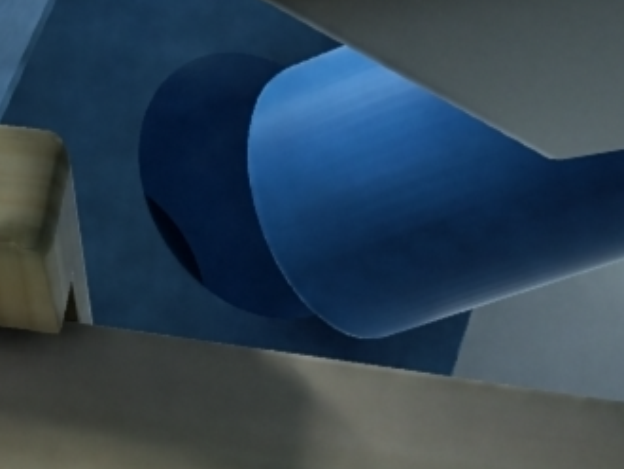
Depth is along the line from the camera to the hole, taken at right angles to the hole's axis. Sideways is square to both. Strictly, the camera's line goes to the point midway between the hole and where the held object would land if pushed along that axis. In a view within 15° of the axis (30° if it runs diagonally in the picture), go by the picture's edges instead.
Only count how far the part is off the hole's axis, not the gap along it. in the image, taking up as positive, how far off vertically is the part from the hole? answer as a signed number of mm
-5 mm
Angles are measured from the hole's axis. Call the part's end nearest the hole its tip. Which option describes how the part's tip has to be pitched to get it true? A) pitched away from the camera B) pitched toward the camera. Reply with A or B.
A
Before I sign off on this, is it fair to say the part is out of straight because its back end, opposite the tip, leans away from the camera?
Yes
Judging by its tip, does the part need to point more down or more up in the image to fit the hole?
down
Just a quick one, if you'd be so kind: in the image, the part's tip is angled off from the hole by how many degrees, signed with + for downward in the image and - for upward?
-10°
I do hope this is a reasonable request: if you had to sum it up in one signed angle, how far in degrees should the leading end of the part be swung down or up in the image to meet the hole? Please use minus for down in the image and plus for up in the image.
-10°
